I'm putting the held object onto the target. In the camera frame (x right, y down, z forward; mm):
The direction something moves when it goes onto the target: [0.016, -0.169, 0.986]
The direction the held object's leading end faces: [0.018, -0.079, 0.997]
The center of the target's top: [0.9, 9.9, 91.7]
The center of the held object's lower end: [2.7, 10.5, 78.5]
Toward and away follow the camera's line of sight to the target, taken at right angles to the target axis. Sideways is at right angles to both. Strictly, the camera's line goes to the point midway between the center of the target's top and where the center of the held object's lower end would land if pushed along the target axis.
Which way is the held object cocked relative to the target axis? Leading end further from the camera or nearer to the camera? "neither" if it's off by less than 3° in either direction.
Further
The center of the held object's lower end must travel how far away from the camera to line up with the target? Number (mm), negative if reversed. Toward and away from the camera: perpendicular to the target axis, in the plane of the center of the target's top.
+2
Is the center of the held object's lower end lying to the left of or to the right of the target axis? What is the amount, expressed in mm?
Right, 2 mm
